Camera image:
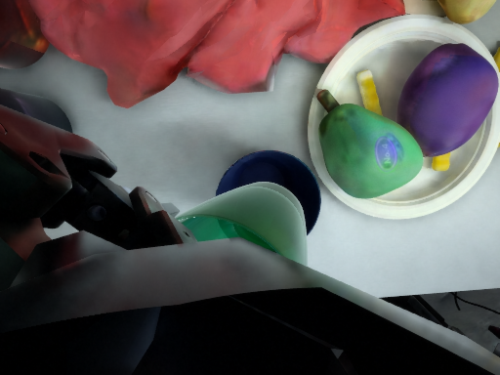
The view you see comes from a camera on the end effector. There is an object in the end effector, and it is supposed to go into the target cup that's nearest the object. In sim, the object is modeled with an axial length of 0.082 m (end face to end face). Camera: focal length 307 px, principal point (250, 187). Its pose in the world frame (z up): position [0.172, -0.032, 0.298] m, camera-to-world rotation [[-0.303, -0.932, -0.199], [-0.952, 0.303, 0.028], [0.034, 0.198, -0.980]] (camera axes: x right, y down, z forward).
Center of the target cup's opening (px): (268, 203)
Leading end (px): (267, 216)
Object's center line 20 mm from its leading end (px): (259, 230)
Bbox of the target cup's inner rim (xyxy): [216, 152, 319, 252]
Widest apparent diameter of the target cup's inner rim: 103 px
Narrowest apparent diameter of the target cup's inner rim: 99 px
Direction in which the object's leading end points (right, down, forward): [0.31, -0.36, 0.88]
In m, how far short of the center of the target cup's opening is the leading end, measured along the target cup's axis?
Can't tell exactly at this size: probably 0.000 to 0.021 m. A closer look would help.
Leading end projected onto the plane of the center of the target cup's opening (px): (265, 209)
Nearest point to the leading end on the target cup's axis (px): (270, 210)
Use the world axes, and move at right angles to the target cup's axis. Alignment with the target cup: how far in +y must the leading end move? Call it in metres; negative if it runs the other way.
-0.003
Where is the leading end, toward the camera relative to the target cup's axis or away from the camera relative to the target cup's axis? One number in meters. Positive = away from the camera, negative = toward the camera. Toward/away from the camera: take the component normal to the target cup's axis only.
0.003
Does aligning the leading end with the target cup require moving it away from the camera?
No
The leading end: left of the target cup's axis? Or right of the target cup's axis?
Left
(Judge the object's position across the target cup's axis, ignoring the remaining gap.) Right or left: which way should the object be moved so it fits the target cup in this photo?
right
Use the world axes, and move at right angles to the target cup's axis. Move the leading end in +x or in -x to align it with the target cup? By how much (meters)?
0.003 m +x
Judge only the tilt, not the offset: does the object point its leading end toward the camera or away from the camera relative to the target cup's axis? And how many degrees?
4° toward
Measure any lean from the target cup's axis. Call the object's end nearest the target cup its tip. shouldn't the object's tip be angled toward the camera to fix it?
no
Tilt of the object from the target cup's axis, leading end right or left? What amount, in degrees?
22° right
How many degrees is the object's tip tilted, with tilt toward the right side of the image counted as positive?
22°
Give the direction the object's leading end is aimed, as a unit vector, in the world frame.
[0.06, -0.38, -0.92]
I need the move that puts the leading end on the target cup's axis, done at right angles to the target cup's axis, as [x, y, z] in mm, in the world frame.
[3.4, -3.4, 0.0]
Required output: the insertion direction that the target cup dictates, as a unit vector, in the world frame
[0.00, 0.00, -1.00]
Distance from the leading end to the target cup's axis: 0.005 m
